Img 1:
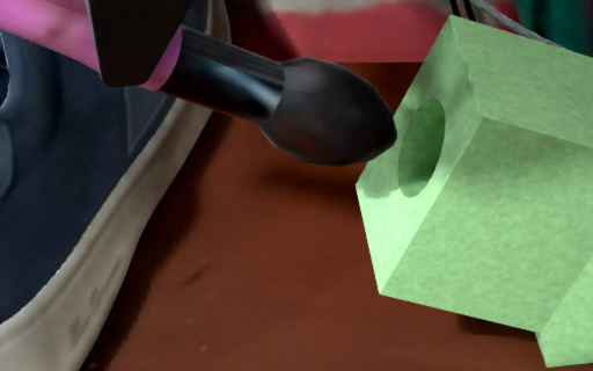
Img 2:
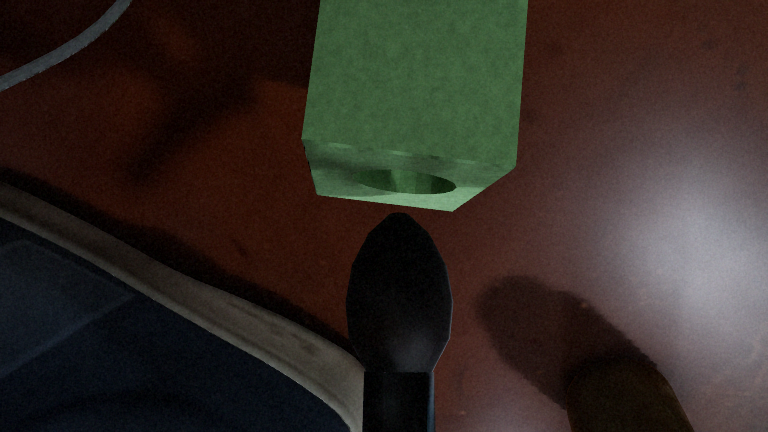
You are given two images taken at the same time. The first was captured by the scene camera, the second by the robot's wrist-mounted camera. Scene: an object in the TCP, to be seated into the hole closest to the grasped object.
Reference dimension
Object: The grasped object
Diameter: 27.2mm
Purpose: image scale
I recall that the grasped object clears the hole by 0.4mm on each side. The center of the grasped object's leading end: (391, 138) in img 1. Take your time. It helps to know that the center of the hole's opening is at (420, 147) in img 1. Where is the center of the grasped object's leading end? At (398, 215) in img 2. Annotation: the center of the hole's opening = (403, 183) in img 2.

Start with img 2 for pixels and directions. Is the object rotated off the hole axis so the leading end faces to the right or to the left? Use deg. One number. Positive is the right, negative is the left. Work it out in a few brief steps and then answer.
Leading end at (398, 215)
30 mm back along its center line: (398, 331)
If it were straight, that would be at (386, 330)
The difference has a component of 12.2 px to the right
At about 3.98 px/mm, that's 12.2 / 3.98 = 3.1 mm
Its rear end leans asin(3.1 / 30) = 6° that way, so its leading end points to the left
Final answer: -6
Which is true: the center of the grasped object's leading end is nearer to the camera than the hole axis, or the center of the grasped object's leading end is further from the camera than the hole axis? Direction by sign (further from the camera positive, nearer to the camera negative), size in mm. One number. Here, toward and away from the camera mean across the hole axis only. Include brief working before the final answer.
Img 2: leading end at (398, 215), hole at (403, 183)
Img 1: leading end at (391, 138), hole at (420, 147)
Let g be the gap along the axis, d the offset away from img 2's camera, and s the offset to the right in img 2
s ≈ -0.4 mm
In img 2 it looks 8.6 mm out along the axis: 0.98 g + 0.21 d = 8.6
In img 1 it looks -0.3 mm across the axis (down is positive): 0.89 d + 0.47 s = -0.3
Solving: g = 8.8 mm, d = -0.1 mm
Final answer: -0.1
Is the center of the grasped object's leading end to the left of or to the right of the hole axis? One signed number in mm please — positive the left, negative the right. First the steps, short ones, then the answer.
Leading end at (398, 215), hole at (403, 183)
Gap along the axis ≈ 8.8 mm
Pushed straight in, it lands at (402, 182)
Its miss has a component of 1.7 px to the left
Scale that way ≈ 3.75 px/mm
Offset = 1.7 / 3.75 = 0.5 mm
Final answer: 0.5
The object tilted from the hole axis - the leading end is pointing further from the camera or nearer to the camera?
Further
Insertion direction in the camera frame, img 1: [0.91, 0.24, 0.33]
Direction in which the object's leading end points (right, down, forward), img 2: [0.01, -0.96, 0.28]
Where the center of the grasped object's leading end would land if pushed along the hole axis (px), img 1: (420, 146)
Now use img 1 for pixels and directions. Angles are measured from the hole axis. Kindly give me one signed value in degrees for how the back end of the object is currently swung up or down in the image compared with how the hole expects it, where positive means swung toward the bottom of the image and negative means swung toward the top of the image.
-4°
